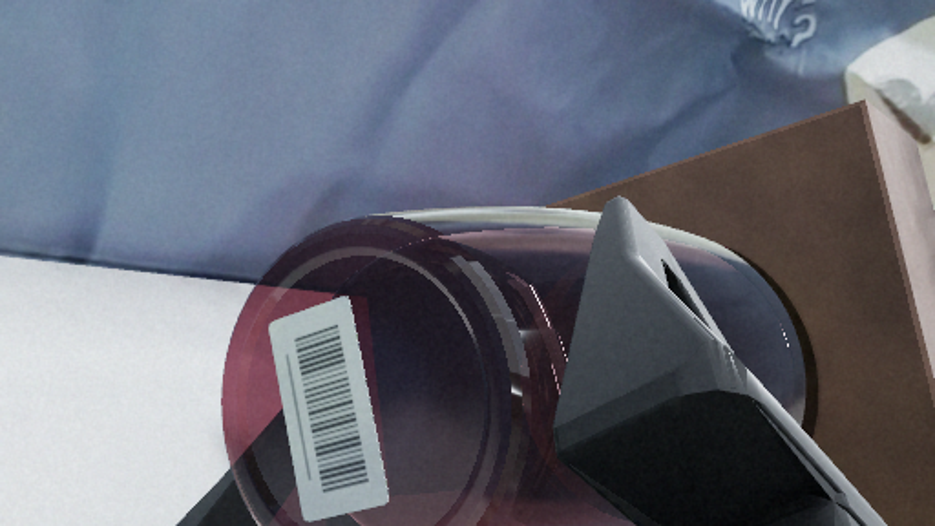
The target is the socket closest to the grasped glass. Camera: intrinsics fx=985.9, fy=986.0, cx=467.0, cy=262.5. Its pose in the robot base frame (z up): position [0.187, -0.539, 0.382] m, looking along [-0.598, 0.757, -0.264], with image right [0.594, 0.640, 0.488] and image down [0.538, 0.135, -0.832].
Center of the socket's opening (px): (665, 386)
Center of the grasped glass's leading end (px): (648, 380)
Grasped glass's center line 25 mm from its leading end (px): (611, 383)
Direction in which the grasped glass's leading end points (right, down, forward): [0.50, 0.08, 0.86]
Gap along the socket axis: 10.6 mm
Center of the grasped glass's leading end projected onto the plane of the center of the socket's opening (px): (666, 381)
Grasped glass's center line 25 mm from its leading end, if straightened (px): (598, 380)
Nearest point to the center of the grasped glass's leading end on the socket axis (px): (646, 386)
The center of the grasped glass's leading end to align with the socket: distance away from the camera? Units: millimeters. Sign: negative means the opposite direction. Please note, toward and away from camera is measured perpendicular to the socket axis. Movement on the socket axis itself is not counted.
0.4
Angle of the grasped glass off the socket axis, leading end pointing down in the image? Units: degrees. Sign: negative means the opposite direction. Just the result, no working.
-2
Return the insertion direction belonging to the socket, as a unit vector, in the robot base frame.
[-0.06, 1.00, 0.00]
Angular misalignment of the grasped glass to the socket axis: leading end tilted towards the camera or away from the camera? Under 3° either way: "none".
Away
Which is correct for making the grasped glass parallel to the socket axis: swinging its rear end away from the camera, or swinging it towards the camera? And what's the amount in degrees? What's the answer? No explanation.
7° away
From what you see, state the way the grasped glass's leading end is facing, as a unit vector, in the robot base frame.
[-0.18, 0.98, -0.05]
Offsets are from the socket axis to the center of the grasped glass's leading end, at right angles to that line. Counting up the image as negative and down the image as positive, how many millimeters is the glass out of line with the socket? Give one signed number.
-1.4 mm
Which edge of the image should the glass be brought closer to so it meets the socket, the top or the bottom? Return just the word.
bottom
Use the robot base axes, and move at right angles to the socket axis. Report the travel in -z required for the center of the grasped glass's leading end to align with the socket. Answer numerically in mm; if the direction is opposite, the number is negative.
1.4
